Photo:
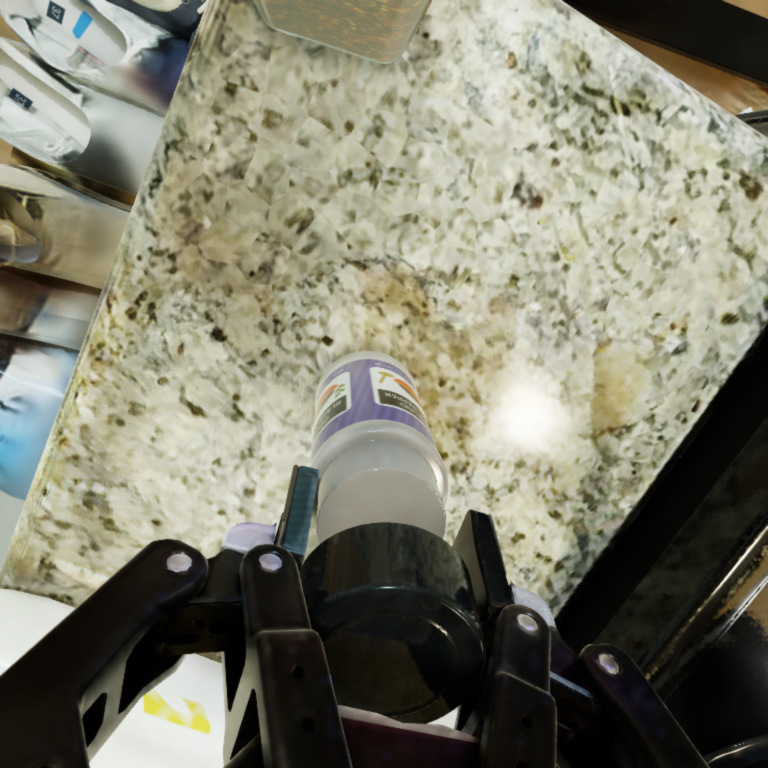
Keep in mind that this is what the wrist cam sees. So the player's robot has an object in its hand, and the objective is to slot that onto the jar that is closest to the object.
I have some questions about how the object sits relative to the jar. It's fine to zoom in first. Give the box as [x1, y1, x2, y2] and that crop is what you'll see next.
[190, 440, 500, 750]
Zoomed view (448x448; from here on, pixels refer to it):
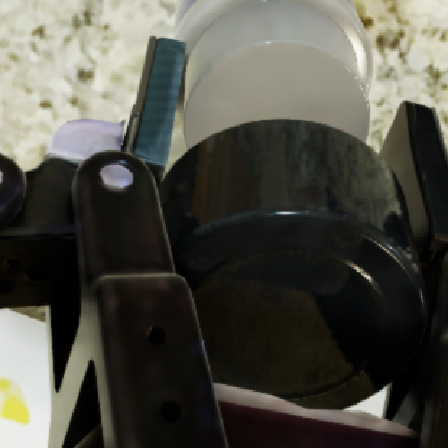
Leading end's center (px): [279, 223]
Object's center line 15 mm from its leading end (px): [282, 292]
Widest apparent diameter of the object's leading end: 254 px
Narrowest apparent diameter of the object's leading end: 197 px
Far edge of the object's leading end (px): [290, 315]
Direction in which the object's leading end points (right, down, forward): [-0.03, -0.39, 0.92]
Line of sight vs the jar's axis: 34°
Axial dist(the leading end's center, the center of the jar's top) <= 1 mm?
No
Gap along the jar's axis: 27.1 mm
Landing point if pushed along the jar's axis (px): [270, 133]
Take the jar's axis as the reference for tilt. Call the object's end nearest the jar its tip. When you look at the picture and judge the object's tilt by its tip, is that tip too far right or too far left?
The tip is too far right.
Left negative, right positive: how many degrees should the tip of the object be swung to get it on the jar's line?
-3°
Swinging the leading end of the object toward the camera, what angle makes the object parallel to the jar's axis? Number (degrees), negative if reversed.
-3
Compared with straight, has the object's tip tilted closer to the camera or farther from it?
Closer to the camera.
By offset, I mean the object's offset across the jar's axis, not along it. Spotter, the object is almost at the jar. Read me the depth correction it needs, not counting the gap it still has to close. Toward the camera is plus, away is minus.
+1.8 mm
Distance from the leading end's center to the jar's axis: 2.5 mm
